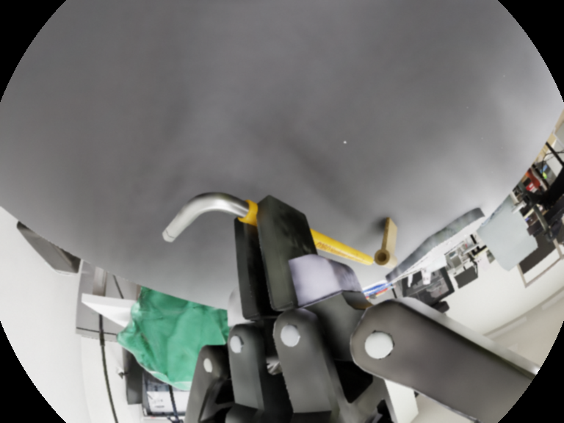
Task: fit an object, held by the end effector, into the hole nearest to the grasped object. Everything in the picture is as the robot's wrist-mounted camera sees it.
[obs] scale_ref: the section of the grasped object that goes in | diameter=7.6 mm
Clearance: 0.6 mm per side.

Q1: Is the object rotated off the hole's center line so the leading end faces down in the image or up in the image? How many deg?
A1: 0°

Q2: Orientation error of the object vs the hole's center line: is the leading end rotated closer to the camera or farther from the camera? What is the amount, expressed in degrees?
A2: 0°

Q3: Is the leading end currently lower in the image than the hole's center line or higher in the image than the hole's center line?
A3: Lower

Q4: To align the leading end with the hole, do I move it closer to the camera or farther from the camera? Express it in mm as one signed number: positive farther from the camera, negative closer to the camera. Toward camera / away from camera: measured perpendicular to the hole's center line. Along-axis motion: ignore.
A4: -4

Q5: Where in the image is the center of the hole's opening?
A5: [381, 257]

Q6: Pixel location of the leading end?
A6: [372, 262]

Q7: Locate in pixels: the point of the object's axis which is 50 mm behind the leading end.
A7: [351, 254]

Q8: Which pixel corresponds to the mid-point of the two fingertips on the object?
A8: [269, 214]

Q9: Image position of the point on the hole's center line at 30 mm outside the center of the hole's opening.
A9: [372, 252]

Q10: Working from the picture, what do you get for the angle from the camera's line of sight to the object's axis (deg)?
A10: 18°

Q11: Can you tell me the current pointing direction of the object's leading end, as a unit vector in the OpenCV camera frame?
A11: [0.65, 0.31, 0.69]

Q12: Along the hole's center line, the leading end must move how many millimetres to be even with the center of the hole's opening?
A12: Can't tell exactly at this size: roughly 0 to 19 mm. A closer look would settle it.

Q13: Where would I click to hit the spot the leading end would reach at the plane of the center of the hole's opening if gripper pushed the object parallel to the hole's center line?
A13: [375, 263]

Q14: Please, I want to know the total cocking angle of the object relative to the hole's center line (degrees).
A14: 1°
